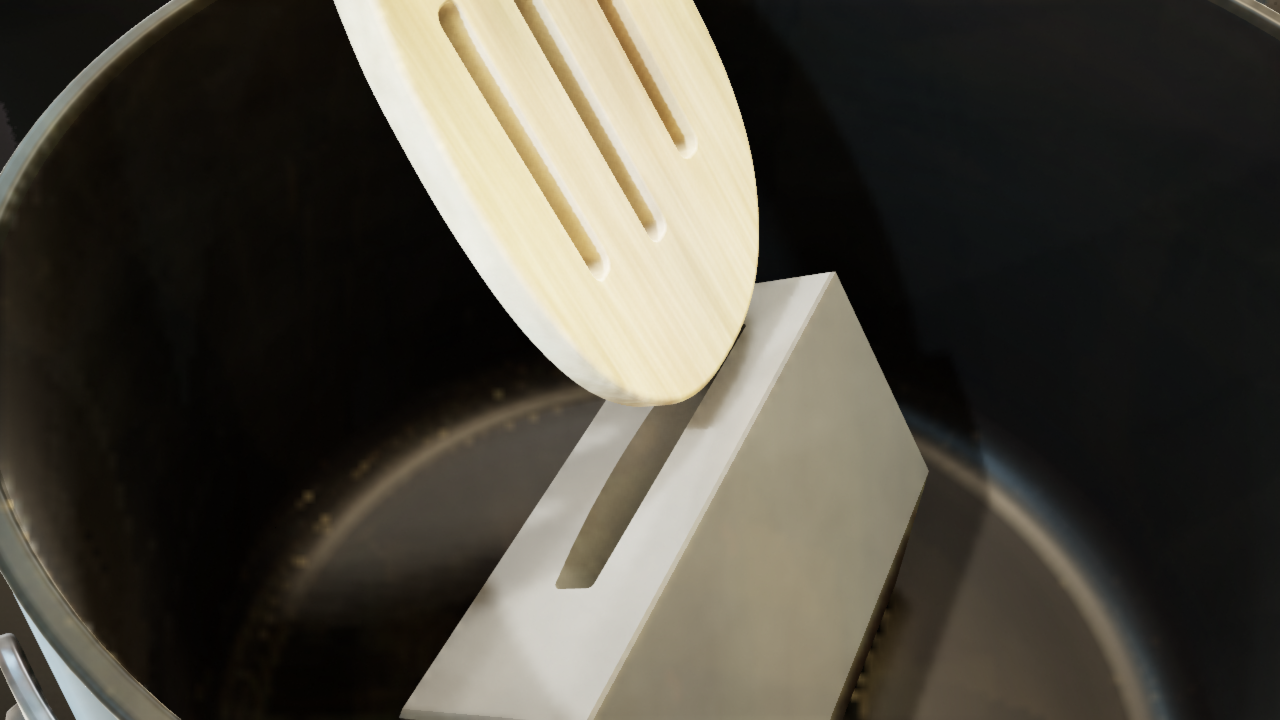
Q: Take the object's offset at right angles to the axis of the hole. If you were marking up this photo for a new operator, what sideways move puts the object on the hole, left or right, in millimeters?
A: Left, 14 mm

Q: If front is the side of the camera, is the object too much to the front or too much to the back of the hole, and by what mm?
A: Too much to the back, 1 mm.

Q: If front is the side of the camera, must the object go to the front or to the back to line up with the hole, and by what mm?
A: To the front, 1 mm.
